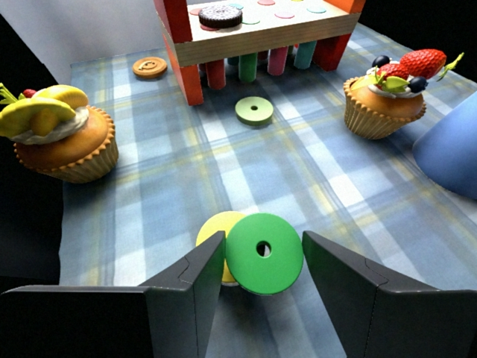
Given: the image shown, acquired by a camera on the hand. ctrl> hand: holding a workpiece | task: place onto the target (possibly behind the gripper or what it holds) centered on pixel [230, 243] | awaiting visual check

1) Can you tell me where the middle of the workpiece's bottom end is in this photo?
(262, 252)
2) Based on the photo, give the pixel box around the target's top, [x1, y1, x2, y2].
[195, 211, 265, 282]
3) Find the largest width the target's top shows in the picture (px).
72
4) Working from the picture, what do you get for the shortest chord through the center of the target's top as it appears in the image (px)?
69
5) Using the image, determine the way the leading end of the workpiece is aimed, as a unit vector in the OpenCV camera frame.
[0.02, 0.54, 0.84]
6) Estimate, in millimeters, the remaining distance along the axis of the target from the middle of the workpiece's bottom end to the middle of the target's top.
Can't tell exactly from nearly end-on: roughly 0 to 11 mm. A side view would settle it.
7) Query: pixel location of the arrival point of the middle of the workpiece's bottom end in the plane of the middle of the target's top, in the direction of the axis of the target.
(261, 254)
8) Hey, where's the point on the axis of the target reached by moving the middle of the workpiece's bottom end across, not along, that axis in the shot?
(230, 241)
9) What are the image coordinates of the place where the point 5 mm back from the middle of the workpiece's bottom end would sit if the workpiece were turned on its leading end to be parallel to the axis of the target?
(263, 250)
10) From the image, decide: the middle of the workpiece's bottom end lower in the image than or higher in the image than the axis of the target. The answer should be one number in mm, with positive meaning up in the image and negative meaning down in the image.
-6.2
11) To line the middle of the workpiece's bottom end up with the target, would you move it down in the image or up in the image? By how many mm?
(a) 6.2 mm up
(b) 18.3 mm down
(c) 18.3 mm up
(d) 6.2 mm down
a
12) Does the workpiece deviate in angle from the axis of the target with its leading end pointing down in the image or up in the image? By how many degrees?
0 deg
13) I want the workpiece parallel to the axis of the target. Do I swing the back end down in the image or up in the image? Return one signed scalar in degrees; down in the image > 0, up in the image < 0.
0
